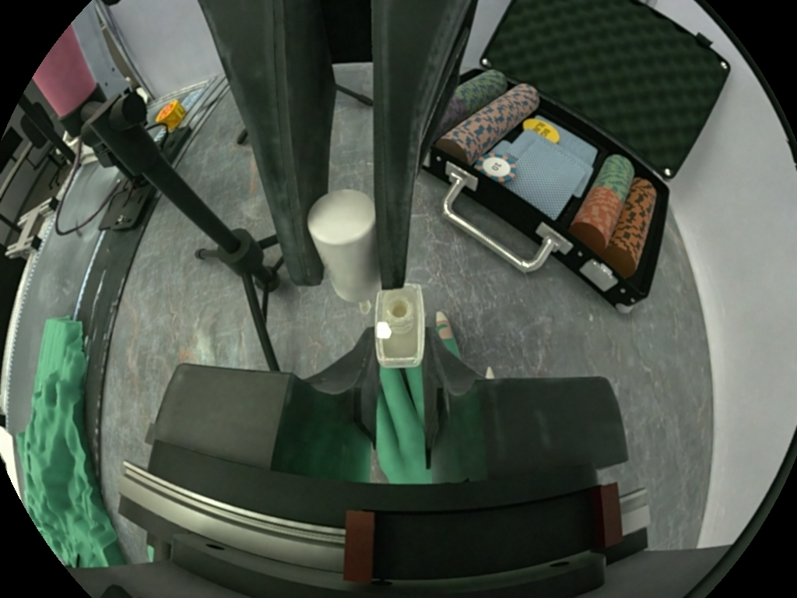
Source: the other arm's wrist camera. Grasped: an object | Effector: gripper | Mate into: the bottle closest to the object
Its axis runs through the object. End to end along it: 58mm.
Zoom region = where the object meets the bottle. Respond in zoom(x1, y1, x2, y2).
zoom(270, 240, 420, 390)
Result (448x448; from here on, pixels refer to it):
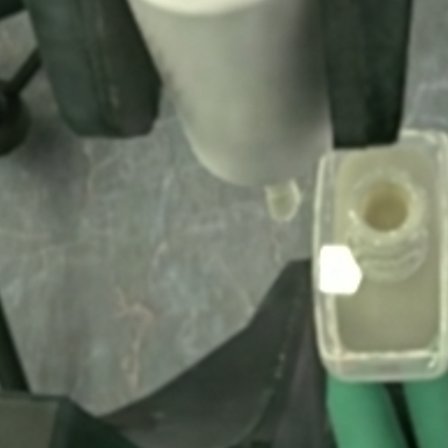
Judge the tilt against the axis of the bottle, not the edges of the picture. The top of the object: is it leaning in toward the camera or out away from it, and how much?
Out away from the camera, 3 degrees
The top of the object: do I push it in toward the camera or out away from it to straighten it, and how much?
In toward the camera, 3 degrees
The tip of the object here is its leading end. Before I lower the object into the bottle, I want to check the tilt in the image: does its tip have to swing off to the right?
Yes
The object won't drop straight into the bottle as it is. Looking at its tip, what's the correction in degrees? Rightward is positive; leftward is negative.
+3°
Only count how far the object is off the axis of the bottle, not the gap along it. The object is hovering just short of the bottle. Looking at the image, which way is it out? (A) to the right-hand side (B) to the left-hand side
B
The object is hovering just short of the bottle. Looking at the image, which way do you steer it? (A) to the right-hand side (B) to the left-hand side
A
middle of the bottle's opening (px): (385, 206)
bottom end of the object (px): (286, 212)
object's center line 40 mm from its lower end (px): (245, 51)
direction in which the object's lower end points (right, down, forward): [-0.01, 0.39, 0.92]
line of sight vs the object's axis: 22 degrees
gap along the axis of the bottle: 2 mm
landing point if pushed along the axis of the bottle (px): (288, 216)
